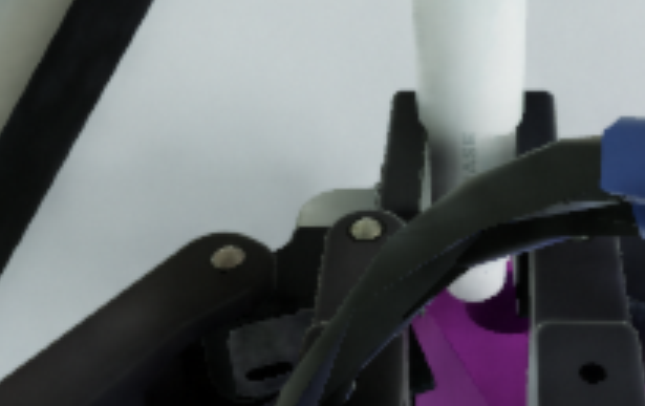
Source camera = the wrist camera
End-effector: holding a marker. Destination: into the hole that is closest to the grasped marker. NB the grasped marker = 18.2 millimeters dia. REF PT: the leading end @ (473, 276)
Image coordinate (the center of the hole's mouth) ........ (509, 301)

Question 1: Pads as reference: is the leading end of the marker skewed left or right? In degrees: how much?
0°

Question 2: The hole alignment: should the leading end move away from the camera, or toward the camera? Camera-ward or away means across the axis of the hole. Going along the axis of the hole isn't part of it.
Toward

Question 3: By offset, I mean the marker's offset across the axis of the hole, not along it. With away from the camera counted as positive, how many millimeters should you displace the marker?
-4 mm

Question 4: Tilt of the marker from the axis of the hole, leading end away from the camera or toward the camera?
Away

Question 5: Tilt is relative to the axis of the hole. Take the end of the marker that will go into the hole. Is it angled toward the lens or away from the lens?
Away from the lens
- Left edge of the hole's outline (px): (463, 301)
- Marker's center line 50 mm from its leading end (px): (470, 115)
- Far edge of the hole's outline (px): (508, 271)
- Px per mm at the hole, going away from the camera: 3.3
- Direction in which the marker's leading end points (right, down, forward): [0.01, 0.69, 0.72]
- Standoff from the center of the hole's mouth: 3 mm
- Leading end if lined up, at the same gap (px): (509, 289)
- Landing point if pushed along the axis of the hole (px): (473, 288)
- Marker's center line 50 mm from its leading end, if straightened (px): (471, 67)
